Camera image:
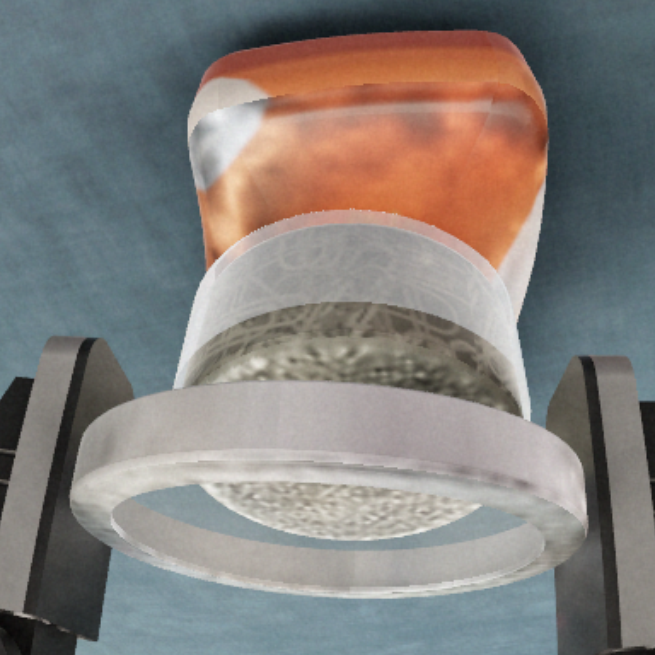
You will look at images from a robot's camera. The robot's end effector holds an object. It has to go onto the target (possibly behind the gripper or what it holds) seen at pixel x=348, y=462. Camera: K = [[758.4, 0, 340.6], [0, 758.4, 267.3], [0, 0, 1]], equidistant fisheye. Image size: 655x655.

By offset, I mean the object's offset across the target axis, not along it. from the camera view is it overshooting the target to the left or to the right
to the left

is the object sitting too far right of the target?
no

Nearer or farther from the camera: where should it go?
farther

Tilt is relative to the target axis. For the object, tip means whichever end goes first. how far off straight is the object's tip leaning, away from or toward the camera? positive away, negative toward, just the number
-13°
